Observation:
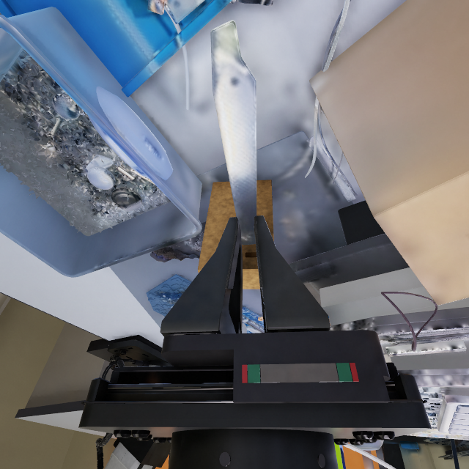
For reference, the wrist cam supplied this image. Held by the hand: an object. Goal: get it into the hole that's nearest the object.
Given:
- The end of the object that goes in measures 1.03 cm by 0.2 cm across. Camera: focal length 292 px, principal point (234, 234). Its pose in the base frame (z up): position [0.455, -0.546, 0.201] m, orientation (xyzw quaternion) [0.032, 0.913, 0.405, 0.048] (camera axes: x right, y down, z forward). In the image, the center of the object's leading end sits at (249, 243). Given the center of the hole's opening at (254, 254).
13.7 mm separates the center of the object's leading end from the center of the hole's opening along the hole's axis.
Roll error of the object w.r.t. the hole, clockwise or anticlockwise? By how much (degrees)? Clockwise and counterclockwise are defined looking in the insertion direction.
4 degrees anticlockwise
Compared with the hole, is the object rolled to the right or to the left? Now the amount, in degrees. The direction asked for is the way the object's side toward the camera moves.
4 degrees right
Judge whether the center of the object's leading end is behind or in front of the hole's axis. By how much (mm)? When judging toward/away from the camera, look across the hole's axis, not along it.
1.8 mm in front
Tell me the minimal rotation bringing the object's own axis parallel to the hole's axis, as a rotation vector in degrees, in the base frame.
[5, 0, 1]
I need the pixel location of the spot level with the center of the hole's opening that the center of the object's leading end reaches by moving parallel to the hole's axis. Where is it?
(250, 257)
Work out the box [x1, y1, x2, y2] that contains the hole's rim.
[245, 252, 264, 257]
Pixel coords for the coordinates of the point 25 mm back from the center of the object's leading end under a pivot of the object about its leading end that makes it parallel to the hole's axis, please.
(246, 214)
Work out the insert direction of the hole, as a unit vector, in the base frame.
[0.00, 1.00, 0.00]
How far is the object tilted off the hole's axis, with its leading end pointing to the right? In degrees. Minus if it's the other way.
0
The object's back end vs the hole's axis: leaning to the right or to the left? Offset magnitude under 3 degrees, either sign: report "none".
none
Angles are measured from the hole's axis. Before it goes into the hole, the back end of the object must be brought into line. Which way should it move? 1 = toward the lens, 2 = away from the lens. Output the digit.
2
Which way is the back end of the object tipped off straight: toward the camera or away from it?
The back end is tipped toward the camera.
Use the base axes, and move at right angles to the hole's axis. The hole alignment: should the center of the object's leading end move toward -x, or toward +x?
-x
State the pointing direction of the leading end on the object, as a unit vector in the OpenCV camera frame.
[0.09, 0.60, 0.79]
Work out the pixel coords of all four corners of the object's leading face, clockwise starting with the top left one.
(241, 242), (256, 242), (256, 244), (241, 245)
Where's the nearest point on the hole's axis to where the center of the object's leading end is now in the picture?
(253, 241)
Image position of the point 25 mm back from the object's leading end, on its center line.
(247, 217)
